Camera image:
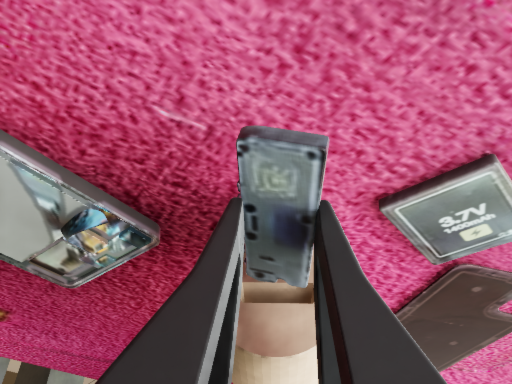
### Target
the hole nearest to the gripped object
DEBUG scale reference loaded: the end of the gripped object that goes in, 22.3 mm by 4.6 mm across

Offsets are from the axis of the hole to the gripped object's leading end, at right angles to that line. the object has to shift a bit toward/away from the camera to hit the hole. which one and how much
toward, 3 mm
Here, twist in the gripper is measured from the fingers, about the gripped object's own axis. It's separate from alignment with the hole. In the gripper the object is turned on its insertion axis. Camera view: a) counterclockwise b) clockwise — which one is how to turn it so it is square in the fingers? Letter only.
a
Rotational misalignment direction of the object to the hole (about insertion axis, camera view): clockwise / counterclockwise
clockwise
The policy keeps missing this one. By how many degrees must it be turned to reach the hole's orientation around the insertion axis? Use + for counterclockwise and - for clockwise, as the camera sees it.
13°
